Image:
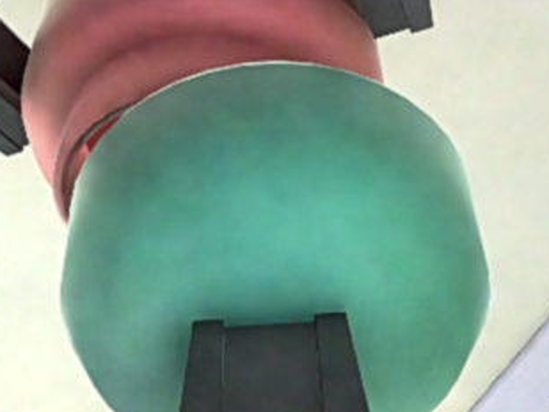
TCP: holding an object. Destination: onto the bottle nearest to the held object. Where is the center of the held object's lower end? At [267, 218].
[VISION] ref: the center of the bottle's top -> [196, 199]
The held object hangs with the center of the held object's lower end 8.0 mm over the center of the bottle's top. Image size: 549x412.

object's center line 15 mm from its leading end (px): [269, 273]
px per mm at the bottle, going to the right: 5.0
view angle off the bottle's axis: 43.4 degrees
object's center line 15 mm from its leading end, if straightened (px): [268, 277]
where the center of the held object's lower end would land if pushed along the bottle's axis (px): [266, 190]
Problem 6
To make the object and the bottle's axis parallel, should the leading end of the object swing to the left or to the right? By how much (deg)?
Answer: right, 0.7 degrees
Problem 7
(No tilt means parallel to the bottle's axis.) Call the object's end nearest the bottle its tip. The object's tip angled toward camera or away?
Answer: away
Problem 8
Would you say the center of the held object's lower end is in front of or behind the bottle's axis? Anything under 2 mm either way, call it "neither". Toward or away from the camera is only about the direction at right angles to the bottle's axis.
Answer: in front
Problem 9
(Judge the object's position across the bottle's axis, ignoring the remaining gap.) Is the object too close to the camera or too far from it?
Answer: Too close
